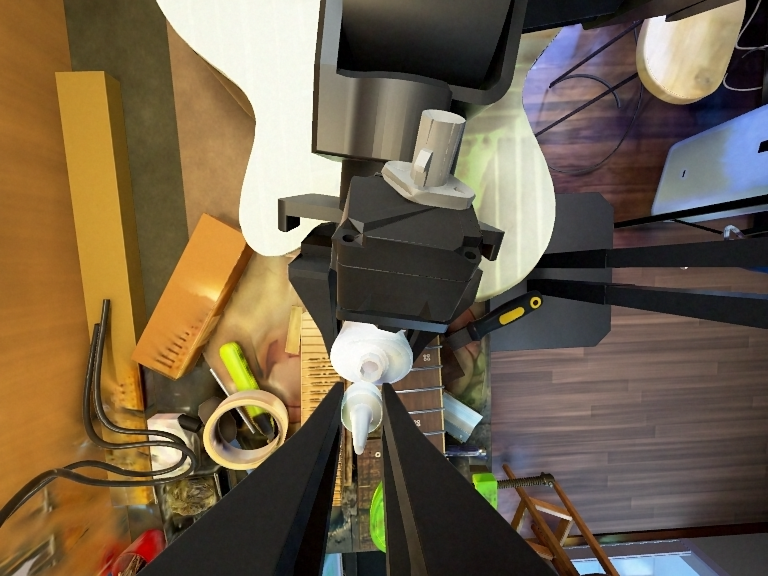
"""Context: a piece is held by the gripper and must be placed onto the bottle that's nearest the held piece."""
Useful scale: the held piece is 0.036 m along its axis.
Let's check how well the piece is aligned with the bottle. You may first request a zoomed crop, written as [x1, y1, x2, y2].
[220, 330, 420, 530]
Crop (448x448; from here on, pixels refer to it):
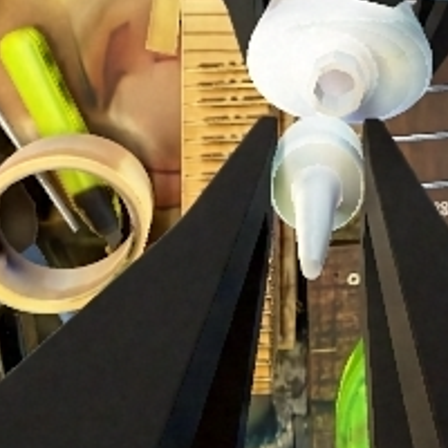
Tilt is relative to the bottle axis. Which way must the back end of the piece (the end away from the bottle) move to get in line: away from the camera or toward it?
Away from the camera
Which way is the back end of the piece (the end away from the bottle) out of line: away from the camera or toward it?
Toward it
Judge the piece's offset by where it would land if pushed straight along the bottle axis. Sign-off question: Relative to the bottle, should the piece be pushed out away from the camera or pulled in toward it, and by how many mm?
In toward the camera, 6 mm
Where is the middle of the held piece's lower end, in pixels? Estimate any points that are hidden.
[319, 160]
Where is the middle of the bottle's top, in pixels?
[335, 90]
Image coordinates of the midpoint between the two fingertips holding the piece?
[320, 144]
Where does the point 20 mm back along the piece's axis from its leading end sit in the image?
[315, 211]
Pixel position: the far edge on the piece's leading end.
[315, 206]
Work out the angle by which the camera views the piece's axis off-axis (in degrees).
20
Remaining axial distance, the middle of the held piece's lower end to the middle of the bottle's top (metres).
0.018 m
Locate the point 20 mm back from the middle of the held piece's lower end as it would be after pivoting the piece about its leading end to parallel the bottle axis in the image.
[312, 229]
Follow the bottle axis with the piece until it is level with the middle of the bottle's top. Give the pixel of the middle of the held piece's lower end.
[323, 117]
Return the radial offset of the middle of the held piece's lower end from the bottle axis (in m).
0.006
